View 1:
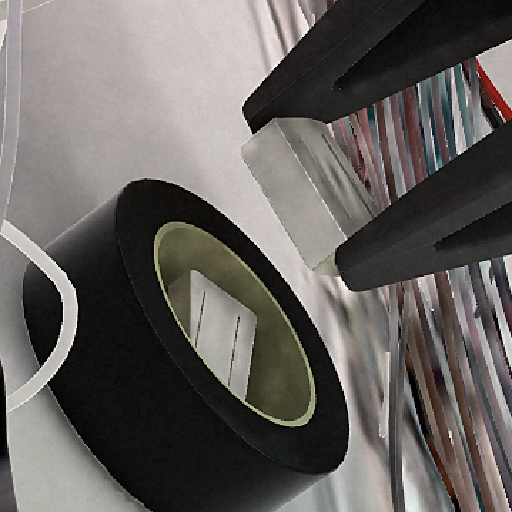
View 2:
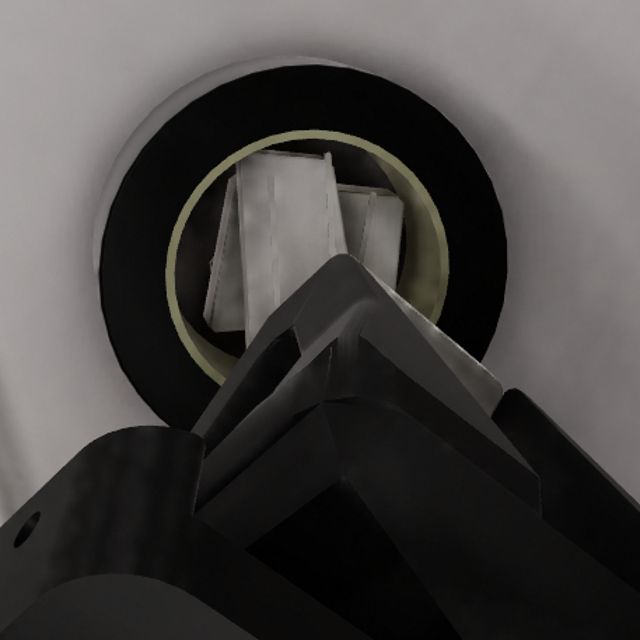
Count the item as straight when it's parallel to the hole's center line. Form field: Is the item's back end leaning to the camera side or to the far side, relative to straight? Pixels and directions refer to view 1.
The back end leans 1.8° to the far side.
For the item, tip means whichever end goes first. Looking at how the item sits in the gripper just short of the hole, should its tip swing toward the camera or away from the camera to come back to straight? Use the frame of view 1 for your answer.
Its tip should swing 1.8° away from the camera.
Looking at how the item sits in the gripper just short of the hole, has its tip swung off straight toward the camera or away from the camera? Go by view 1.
Its tip has swung 1.8° toward the camera.
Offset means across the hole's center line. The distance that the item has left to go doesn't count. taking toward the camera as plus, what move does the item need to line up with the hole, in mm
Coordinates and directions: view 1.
+8.2 mm
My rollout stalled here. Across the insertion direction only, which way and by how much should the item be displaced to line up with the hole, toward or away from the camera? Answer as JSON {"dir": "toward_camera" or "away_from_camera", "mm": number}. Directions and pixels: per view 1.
{"dir": "toward_camera", "mm": 8.2}
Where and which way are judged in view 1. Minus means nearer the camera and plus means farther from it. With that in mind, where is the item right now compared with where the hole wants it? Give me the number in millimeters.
+8.2 mm
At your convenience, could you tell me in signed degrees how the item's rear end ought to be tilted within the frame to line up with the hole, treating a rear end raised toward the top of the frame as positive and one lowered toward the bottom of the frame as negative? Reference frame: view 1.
-2.6°
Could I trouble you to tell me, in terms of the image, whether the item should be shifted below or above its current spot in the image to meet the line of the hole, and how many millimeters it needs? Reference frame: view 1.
Below, 8.9 mm
